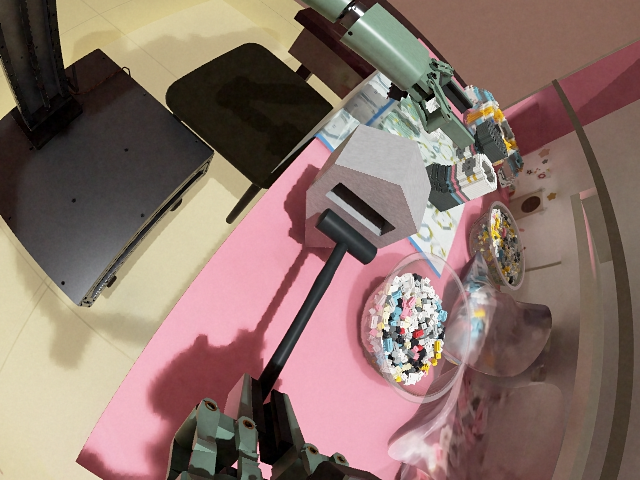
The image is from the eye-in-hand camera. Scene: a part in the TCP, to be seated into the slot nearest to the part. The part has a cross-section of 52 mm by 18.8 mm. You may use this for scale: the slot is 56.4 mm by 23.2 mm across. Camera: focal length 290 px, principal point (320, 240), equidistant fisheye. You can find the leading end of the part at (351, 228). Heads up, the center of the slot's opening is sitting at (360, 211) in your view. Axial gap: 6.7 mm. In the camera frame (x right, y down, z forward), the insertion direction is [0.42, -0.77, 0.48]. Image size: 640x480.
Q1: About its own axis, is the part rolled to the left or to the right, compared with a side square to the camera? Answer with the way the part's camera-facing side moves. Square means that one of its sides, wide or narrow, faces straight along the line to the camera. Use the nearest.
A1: Right
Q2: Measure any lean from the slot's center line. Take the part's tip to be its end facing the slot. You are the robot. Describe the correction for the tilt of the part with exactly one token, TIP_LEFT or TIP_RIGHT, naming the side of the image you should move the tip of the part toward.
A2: TIP_LEFT
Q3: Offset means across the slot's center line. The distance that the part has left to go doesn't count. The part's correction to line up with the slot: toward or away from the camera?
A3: Toward
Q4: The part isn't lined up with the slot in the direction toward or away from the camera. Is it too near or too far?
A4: Too far
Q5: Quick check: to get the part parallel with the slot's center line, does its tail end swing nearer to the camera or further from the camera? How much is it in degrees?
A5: 4 degrees nearer
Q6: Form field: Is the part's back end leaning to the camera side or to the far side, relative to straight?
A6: The back end leans 4° to the far side.
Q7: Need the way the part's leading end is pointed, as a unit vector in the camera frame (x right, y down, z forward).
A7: [0.46, -0.78, 0.42]
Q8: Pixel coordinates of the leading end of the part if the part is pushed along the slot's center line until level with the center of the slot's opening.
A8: (354, 222)
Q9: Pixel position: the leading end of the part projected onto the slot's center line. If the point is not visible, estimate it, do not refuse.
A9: (357, 217)
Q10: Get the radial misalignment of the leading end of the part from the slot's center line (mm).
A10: 16.6
